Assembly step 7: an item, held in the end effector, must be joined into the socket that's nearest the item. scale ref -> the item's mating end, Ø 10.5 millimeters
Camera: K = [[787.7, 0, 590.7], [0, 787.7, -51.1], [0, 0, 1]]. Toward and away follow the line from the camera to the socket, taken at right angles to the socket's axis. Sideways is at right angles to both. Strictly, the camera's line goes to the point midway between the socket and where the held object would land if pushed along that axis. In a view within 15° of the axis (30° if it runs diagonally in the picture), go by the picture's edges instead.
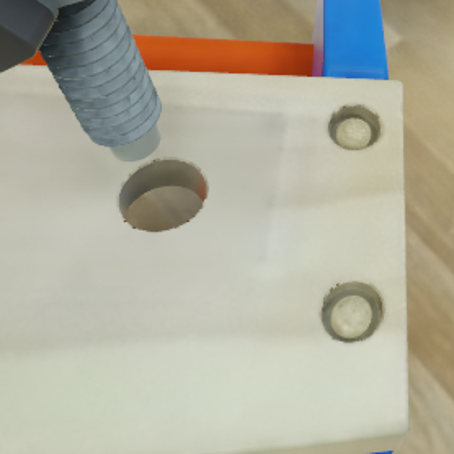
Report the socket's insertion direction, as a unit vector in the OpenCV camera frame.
[-0.32, 0.69, 0.65]
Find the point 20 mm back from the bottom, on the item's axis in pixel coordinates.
[99, 68]
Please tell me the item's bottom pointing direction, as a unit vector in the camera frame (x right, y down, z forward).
[-0.11, 0.73, 0.68]
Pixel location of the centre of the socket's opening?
[163, 193]
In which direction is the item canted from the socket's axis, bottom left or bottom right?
Right
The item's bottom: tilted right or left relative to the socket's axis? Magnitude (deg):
11.2 deg right
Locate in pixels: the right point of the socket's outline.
[206, 185]
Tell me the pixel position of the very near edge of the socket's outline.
[166, 229]
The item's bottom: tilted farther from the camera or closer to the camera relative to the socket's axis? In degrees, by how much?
5.3 deg closer
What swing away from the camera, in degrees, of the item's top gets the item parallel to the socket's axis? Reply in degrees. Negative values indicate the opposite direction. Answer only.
-5.3
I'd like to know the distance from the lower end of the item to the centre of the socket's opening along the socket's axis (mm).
16.8
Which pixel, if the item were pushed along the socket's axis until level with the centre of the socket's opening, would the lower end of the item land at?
[141, 193]
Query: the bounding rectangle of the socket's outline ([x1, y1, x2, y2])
[118, 158, 206, 230]
